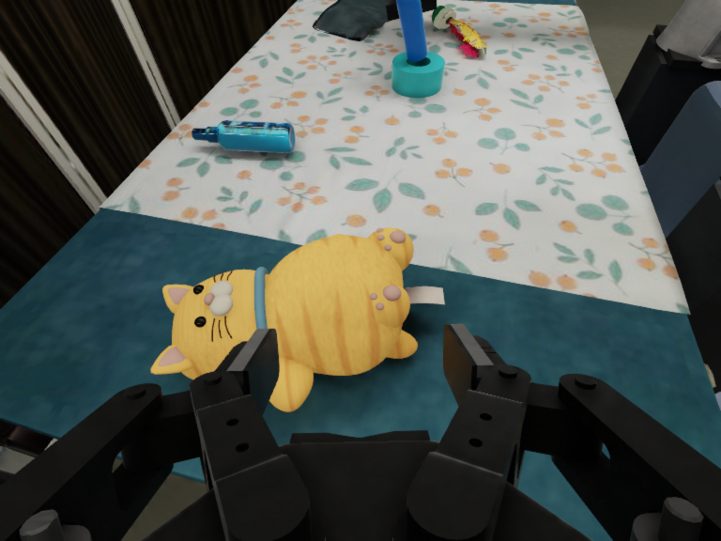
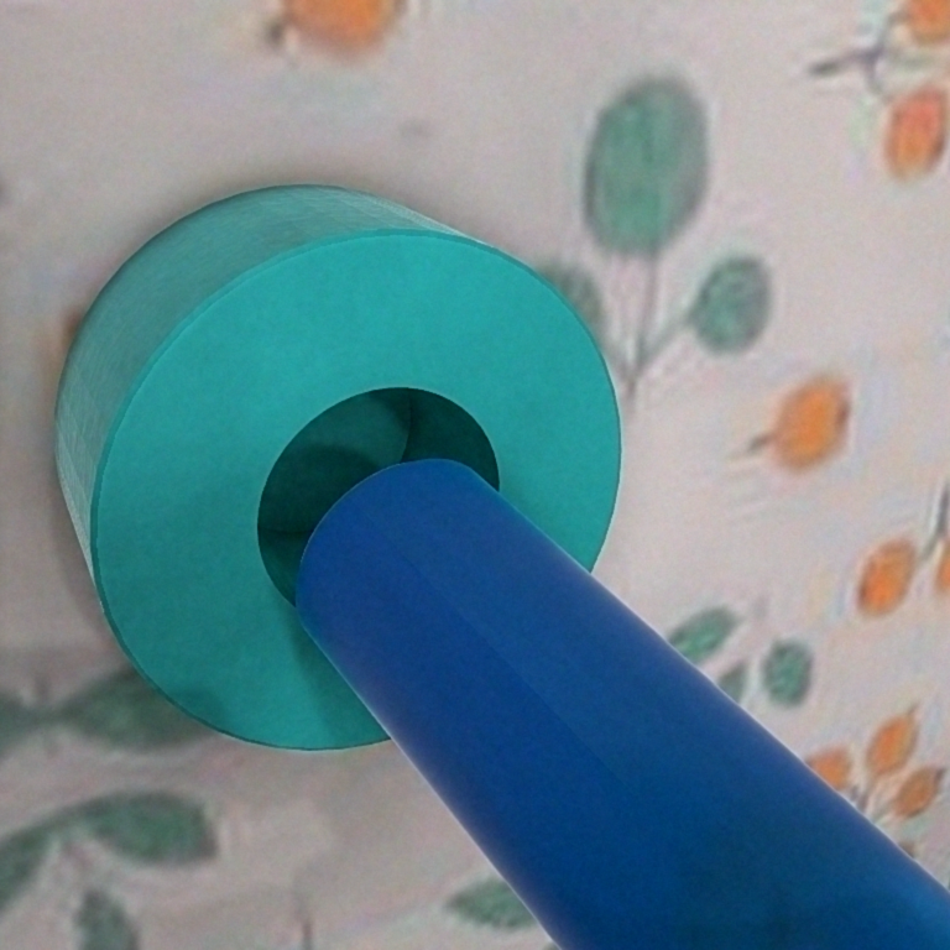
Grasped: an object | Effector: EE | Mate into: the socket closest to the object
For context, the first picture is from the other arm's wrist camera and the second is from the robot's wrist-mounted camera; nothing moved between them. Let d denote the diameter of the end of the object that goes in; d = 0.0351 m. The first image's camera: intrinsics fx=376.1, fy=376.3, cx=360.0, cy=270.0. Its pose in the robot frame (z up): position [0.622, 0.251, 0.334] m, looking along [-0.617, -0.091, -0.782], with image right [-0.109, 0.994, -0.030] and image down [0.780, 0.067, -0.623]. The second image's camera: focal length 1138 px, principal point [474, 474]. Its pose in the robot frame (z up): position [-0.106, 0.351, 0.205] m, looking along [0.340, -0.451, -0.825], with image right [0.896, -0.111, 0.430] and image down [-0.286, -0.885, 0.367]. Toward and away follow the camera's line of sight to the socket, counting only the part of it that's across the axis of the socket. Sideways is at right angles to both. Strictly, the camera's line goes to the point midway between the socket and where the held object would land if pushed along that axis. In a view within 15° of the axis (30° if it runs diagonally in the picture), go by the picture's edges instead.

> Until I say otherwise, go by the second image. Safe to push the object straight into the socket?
Not yet. Swing the object's tail end 17° closer to the camera, pivoting on its leading end. Shift the object 3.2 mm right. Then guide it straight in.
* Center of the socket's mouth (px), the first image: [418, 61]
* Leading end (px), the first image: [417, 56]
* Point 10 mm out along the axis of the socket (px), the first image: [419, 54]
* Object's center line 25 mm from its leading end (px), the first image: [415, 41]
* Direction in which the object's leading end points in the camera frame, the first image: [0.28, 0.49, 0.82]
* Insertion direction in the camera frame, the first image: [0.03, 0.62, 0.78]
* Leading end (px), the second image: [388, 547]
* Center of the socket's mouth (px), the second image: [383, 511]
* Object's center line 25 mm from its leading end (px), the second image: [484, 648]
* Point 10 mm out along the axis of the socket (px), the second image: [407, 537]
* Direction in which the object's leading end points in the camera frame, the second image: [-0.58, -0.52, 0.63]
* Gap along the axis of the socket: 7.1 mm
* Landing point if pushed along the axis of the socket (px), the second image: [372, 528]
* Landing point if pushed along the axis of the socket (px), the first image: [417, 60]
